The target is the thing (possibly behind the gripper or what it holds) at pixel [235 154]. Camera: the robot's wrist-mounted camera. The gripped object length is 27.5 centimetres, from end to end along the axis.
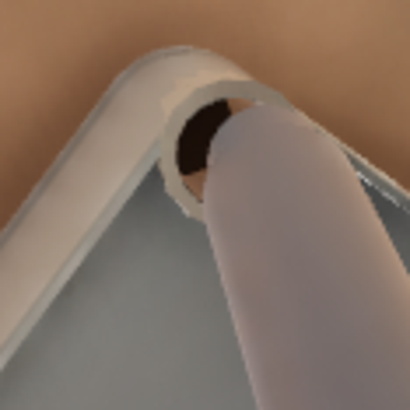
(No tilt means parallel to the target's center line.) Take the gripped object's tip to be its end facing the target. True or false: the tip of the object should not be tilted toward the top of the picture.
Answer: True
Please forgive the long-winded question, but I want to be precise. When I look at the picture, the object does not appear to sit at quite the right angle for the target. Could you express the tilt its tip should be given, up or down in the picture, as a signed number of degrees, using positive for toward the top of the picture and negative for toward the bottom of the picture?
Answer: -8°
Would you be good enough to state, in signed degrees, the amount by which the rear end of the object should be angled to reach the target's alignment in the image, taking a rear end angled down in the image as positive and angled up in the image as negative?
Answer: -8°
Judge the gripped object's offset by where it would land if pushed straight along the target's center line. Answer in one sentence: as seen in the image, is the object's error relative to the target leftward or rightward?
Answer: Its error is rightward.
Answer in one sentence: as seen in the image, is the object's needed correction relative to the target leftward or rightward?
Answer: Its needed correction is leftward.
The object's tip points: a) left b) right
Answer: b
